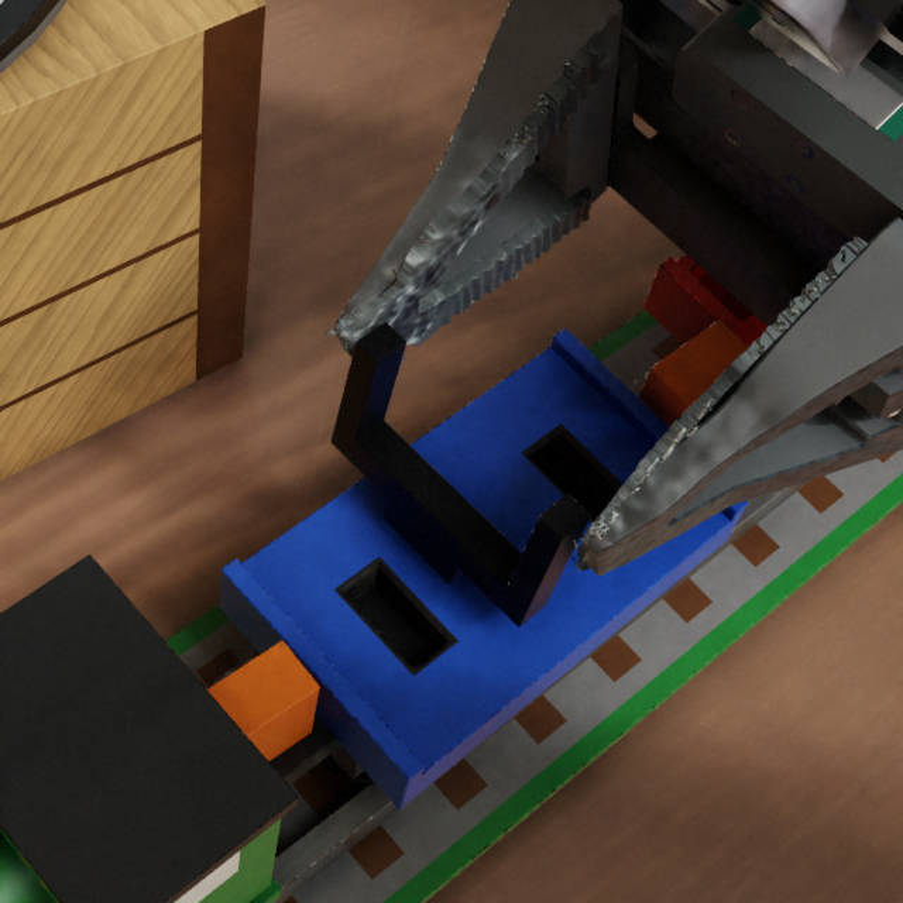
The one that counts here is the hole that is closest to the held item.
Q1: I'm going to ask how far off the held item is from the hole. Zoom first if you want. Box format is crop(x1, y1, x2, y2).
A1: crop(280, 300, 630, 650)
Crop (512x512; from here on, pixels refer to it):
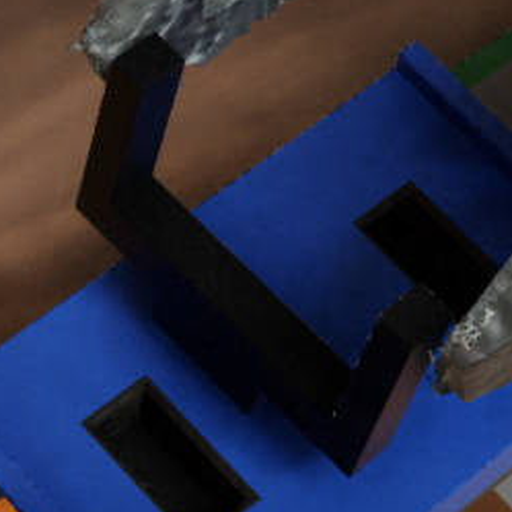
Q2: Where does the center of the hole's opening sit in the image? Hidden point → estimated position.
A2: [170, 460]
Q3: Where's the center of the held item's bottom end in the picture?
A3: [216, 358]
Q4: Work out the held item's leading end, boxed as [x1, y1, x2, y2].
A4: [149, 297, 283, 421]
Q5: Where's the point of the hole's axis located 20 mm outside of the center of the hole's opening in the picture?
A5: [187, 392]
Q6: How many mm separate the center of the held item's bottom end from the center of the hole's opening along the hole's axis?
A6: 2 mm
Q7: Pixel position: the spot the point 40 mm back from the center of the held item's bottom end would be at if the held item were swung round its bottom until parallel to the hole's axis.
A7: [256, 208]
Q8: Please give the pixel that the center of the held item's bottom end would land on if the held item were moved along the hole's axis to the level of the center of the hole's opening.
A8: [214, 364]
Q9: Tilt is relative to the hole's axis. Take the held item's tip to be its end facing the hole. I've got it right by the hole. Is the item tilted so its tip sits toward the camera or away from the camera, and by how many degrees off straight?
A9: Tip toward the camera, 3°
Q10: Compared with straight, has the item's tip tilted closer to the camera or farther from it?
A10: Closer to the camera.
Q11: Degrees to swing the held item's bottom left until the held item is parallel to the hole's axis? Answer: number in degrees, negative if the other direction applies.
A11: -3
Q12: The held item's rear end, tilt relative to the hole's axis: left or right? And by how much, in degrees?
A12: Right, 3°
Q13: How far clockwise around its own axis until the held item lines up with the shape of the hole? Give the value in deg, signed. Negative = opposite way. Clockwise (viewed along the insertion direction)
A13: 2
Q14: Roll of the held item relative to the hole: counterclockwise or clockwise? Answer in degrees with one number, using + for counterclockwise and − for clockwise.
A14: 2
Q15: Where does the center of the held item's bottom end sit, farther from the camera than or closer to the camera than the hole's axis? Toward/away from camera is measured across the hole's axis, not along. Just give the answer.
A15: Farther
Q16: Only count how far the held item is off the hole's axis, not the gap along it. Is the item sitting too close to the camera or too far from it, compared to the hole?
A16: Too far
